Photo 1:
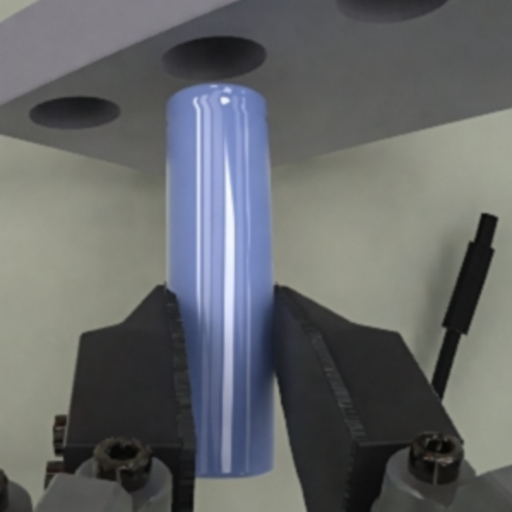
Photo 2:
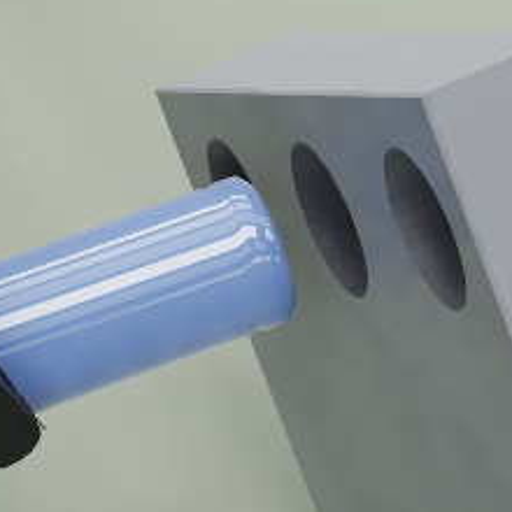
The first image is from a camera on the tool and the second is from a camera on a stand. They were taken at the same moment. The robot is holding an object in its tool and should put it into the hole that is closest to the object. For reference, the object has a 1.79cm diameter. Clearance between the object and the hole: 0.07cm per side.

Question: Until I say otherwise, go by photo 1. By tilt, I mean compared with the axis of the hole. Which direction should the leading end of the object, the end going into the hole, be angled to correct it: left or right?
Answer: left
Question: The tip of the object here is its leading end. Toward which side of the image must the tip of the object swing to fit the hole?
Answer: Left
